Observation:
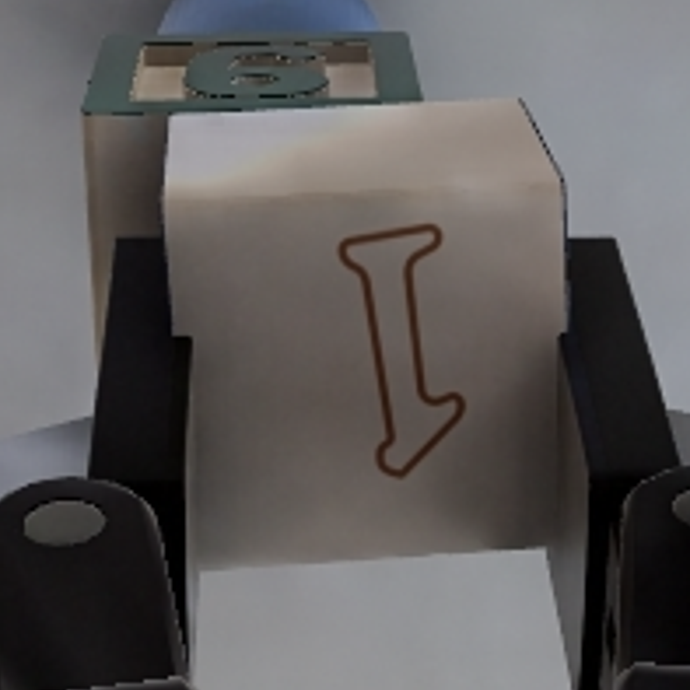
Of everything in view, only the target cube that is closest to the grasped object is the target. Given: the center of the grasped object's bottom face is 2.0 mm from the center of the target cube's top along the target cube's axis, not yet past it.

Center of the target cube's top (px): (258, 274)
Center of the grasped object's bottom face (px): (355, 270)
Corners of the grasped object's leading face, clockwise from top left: (167, 111), (521, 94), (531, 418), (194, 440)
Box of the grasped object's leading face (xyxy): [167, 94, 531, 440]
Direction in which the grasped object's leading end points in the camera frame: [-0.13, -0.32, 0.94]
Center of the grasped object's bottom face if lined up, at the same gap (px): (258, 281)
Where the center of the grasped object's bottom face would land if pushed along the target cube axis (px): (354, 263)
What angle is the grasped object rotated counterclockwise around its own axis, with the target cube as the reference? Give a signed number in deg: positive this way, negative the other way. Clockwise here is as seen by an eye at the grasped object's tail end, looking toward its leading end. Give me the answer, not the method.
2
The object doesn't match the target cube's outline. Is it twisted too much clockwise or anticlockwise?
anticlockwise
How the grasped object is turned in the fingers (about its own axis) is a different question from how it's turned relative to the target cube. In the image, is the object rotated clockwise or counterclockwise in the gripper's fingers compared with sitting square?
counterclockwise
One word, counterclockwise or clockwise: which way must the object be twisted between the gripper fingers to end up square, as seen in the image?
clockwise
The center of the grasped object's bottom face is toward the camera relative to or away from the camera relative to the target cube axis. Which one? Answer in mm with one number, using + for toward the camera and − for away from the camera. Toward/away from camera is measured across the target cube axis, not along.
1.0
